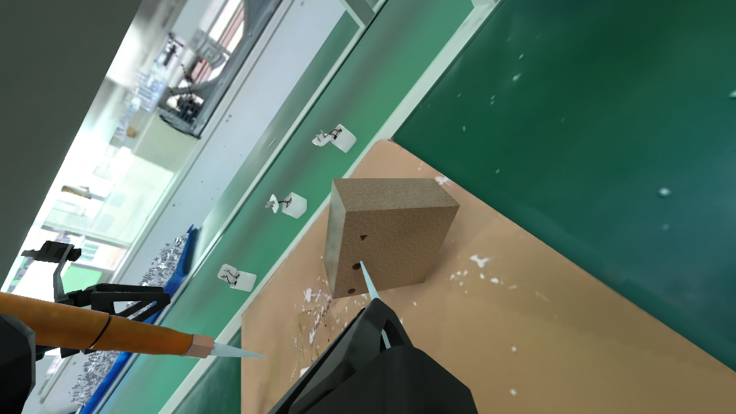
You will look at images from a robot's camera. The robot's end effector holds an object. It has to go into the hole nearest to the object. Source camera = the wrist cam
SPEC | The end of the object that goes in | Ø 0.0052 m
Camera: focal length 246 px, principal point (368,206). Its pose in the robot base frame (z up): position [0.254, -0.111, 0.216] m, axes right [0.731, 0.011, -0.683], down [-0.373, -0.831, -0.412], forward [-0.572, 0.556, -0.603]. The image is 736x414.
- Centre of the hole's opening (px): (356,266)

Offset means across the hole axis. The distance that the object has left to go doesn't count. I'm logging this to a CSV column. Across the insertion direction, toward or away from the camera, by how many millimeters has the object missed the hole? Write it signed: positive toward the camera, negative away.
7

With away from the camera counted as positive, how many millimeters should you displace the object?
7 mm
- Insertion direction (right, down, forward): [-0.31, -0.58, 0.75]

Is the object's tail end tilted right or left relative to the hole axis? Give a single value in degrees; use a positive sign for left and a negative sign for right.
0

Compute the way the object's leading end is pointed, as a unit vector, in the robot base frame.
[-0.44, 0.90, 0.00]

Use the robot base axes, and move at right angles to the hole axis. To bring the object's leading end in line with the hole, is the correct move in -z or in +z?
-z
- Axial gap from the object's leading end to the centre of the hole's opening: 3 mm
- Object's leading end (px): (361,261)
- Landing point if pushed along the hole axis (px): (359,258)
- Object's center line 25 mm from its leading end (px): (373,293)

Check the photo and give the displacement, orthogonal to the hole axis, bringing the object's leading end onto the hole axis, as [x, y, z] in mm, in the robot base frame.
[-6.3, -3.1, -3.8]

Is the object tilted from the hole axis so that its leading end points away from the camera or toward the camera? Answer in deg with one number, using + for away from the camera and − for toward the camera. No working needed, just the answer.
0

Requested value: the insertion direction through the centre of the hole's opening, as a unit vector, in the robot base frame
[-0.44, 0.90, 0.00]
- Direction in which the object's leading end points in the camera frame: [-0.31, -0.58, 0.75]

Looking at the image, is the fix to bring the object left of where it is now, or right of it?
The fix is to bring it left.

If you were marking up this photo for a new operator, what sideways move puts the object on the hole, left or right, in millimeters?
Left, 4 mm
